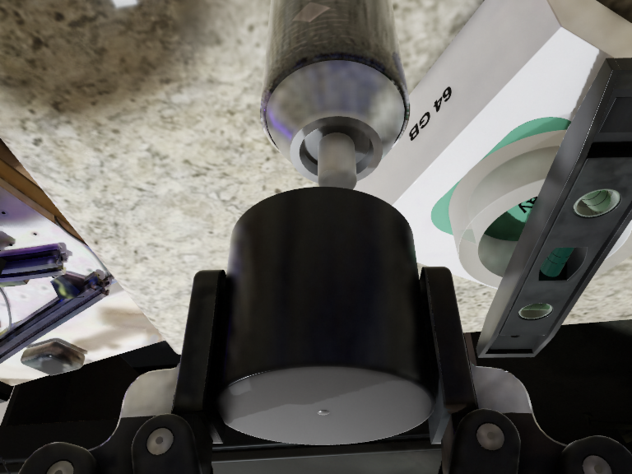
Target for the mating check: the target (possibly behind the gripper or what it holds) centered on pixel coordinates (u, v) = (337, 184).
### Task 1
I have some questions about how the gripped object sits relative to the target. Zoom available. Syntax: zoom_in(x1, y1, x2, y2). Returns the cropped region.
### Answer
zoom_in(150, 110, 460, 420)
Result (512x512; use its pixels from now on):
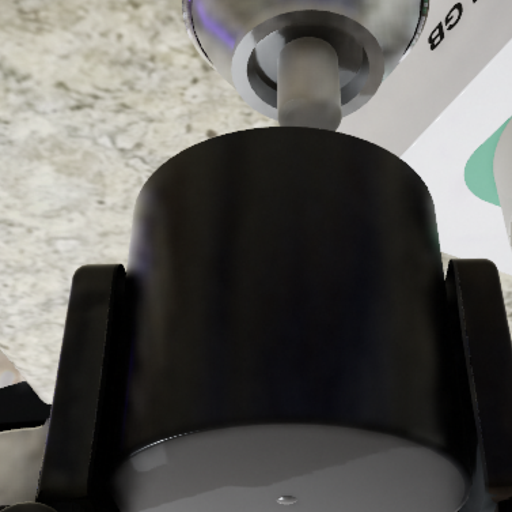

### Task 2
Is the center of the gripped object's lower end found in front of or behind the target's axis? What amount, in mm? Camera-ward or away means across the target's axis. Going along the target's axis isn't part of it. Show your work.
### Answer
Leading end at (284, 227), target at (309, 122)
Gap along the axis ≈ 23.0 mm
Pushed straight on, it lands at (283, 130)
Its miss has a component of 6.6 px away from the viewer
Scale that way ≈ 3.75 px/mm
Offset = 6.6 / 3.75 = 1.8 mm
So: 1.8 mm behind

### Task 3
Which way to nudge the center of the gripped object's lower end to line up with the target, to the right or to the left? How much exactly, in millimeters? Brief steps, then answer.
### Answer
Leading end at (284, 227), target at (309, 122)
Gap along the axis ≈ 23.0 mm
Pushed straight on, it lands at (283, 130)
Its miss has a component of 27.1 px to the left
Scale that way ≈ 5.36 px/mm
Offset = 27.1 / 5.36 = 5.1 mm
So: 5.1 mm right
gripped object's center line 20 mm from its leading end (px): (284, 330)
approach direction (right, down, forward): [0.00, -0.78, 0.62]
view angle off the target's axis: 46°
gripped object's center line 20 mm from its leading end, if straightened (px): (285, 329)
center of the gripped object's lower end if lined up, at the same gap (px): (313, 220)
